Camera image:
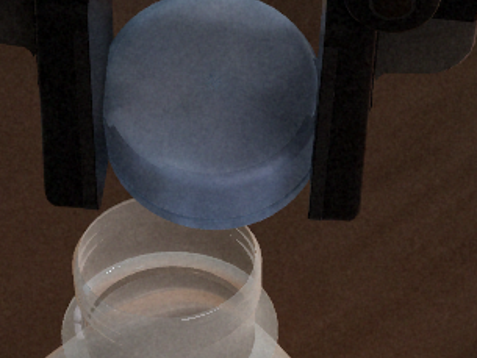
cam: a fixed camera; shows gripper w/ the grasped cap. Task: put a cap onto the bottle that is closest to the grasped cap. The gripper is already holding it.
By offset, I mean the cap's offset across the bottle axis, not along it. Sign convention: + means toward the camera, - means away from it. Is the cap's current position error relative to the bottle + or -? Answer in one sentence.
The error is -.
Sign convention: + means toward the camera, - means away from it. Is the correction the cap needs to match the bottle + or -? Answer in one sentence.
The correction is +.
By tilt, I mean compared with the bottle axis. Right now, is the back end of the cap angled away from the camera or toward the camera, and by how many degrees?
Toward the camera, 22.4 degrees
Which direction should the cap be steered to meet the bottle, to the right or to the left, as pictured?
It should be steered to the left.
